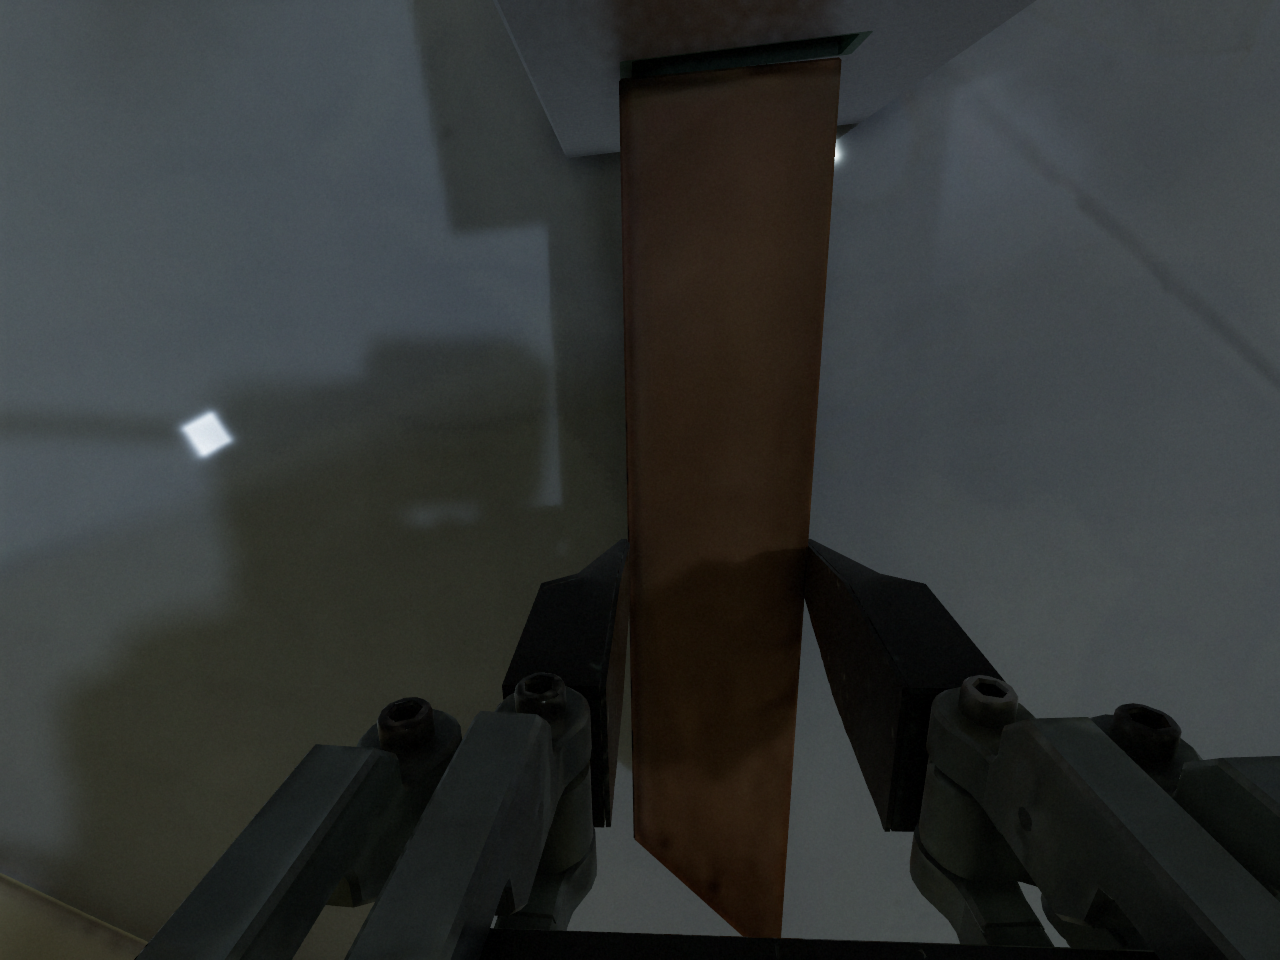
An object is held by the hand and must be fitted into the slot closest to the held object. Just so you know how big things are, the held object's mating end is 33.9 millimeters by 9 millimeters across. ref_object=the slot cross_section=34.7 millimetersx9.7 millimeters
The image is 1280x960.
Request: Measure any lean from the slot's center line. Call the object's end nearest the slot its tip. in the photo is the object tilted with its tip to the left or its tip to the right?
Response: right
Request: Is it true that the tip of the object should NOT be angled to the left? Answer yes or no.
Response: no
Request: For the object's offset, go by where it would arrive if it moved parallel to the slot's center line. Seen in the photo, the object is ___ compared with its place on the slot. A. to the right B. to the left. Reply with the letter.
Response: B
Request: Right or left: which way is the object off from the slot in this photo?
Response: It's off to the left.
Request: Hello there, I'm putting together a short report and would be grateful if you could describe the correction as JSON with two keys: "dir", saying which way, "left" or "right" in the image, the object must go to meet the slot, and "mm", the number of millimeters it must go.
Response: {"dir": "right", "mm": 2.0}
